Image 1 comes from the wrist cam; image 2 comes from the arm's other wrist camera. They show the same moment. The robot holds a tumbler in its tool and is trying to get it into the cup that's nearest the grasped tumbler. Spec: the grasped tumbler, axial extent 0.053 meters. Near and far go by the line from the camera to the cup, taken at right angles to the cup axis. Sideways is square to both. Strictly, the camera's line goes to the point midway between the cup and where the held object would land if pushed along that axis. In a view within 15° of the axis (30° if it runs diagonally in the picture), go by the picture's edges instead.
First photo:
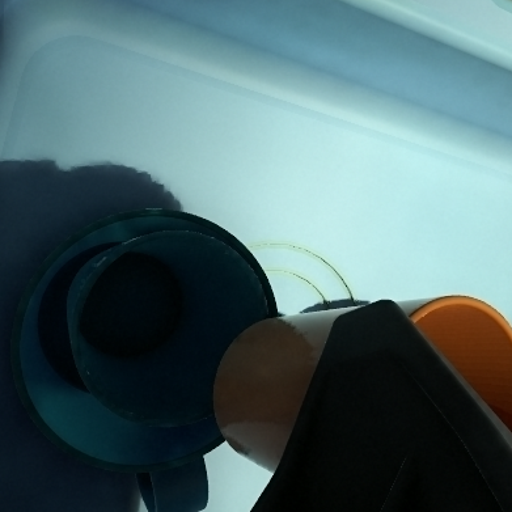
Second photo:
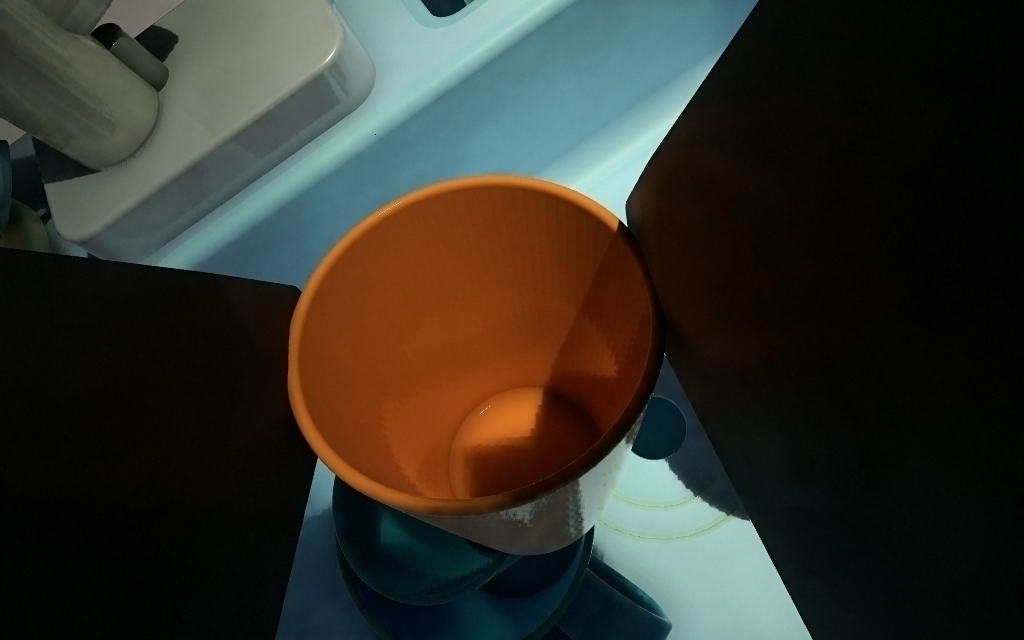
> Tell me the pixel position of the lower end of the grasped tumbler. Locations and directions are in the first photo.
(273, 389)
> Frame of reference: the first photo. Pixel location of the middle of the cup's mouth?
(176, 329)
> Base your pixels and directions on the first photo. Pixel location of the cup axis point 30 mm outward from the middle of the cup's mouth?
(220, 352)
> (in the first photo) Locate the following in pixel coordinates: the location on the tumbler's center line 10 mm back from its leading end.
(301, 394)
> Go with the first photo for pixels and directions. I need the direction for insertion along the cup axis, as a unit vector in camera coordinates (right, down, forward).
[-0.48, -0.02, 0.88]
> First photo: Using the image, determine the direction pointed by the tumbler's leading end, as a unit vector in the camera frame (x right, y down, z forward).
[-0.67, 0.05, 0.74]
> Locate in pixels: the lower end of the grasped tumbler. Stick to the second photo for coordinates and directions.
(529, 467)
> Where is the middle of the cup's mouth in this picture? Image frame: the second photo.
(424, 491)
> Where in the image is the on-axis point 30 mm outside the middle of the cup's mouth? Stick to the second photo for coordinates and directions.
(344, 482)
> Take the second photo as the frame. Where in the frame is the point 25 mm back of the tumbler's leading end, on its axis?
(507, 414)
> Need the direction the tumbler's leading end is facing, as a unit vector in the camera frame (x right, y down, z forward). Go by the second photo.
[0.15, 0.50, 0.85]
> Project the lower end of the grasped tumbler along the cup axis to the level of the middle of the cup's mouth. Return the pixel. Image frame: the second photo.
(537, 469)
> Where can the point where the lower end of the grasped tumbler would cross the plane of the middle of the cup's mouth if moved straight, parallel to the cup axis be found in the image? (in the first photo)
(263, 383)
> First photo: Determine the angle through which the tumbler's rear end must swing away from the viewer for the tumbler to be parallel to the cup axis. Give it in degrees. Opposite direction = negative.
-9.7
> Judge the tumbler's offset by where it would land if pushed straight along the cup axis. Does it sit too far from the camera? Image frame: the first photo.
Yes.
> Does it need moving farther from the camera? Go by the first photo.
No.
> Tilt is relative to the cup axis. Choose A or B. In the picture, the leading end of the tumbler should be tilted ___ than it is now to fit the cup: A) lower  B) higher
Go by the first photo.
B
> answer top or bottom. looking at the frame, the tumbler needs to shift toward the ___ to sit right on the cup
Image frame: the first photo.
top
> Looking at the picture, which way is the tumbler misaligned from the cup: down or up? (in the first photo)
Down
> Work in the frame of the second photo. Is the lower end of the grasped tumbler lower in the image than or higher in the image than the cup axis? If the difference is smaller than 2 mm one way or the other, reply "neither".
higher
